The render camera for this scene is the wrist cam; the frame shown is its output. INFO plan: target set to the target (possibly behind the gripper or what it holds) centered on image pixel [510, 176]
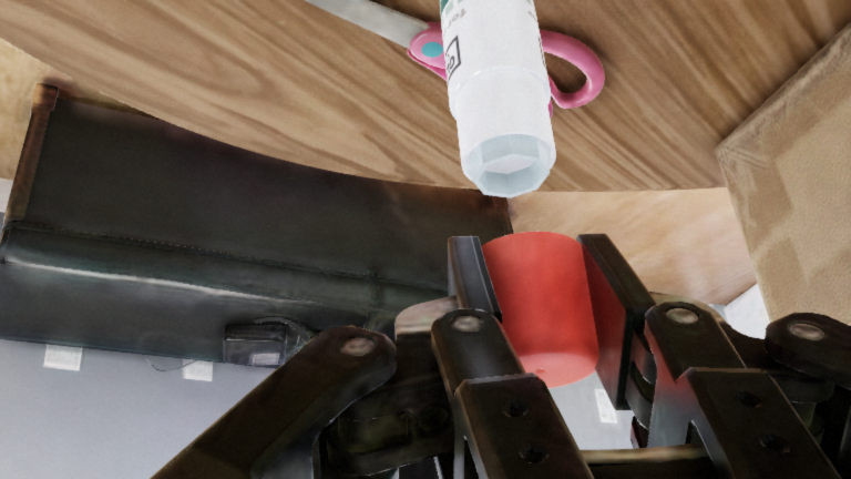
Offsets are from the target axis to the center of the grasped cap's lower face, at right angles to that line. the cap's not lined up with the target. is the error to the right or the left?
to the right
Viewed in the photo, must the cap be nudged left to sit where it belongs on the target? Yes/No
Yes
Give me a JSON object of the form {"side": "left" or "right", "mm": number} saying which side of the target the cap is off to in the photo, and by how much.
{"side": "right", "mm": 0.7}
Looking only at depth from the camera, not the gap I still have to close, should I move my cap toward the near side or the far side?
Toward the far side.
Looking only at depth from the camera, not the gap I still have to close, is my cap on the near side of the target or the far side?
It's on the near side.
